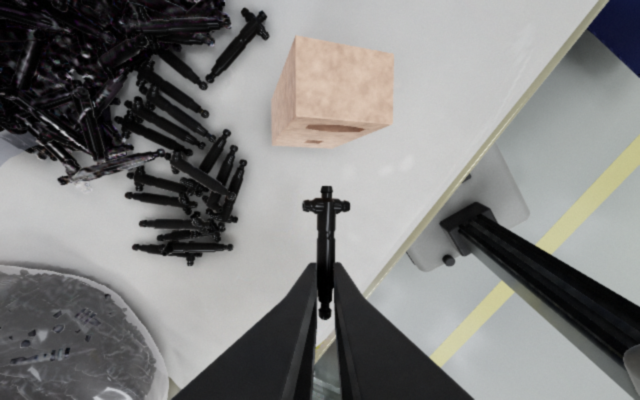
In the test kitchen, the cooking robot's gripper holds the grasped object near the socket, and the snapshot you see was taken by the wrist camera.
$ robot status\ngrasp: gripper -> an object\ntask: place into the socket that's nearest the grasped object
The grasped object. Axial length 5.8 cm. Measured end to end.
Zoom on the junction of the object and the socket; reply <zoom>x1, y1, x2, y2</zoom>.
<zoom>200, 50, 520, 370</zoom>
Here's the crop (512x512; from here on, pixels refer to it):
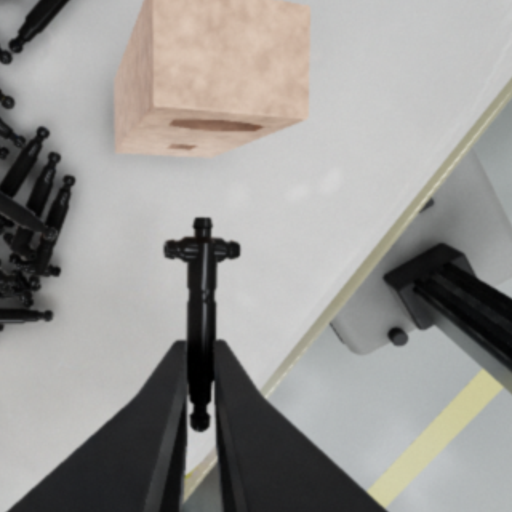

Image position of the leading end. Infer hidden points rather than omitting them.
(202, 217)

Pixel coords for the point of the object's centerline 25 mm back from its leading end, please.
(201, 308)

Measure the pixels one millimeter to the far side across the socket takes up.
0.8

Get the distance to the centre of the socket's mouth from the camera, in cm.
11.5 cm

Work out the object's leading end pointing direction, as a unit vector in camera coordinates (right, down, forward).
[0.01, -1.00, 0.01]

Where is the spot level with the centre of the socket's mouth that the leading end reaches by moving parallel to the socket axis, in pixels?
(203, 125)

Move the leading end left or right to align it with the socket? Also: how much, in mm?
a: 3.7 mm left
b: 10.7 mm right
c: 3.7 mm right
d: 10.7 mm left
c

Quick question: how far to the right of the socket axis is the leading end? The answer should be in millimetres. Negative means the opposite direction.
-3.7

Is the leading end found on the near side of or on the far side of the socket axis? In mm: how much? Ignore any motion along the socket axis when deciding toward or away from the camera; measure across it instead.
0.6 mm to the near side

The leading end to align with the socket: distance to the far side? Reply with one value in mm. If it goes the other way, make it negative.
0.6

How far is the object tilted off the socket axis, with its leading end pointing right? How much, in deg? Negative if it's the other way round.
0.6

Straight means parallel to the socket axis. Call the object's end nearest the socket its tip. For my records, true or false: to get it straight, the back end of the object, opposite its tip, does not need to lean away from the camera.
False

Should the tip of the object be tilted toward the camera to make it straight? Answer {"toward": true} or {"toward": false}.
{"toward": true}

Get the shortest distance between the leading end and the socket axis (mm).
3.8
